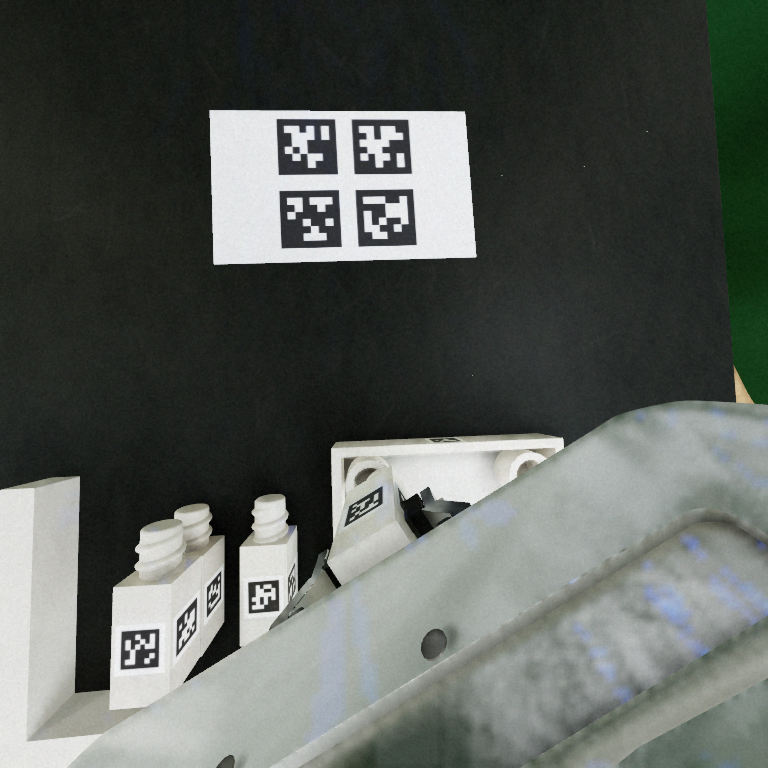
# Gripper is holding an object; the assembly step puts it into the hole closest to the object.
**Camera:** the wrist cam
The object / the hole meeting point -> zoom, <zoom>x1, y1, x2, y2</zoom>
<zoom>340, 430, 480, 570</zoom>
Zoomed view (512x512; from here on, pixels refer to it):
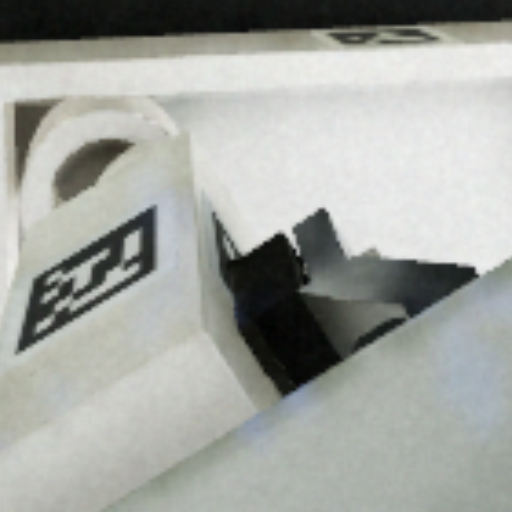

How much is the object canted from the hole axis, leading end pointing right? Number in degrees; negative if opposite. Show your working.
Leading end at [157, 193]
50 mm back along its center line: [156, 336]
If it were straight, that would be at [179, 296]
The difference has a component of 27.6 px left
At about 7.46 px/mm, that's 27.6 / 7.46 = 3.7 mm
Its back end leans asin(3.7 / 50) = 4° that way, so its leading end points right
Final answer: 4

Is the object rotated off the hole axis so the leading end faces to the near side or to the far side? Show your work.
If it were straight, the object would be seen about 16° from end-on
It's seen about 21° from end-on
Its back end leans 21 - 16 = 5° to the far side, so its leading end points to the near side
Final answer: Near side

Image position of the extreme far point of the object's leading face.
[165, 247]

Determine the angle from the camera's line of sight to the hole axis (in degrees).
16°

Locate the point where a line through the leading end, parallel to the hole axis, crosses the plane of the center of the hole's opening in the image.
[156, 189]
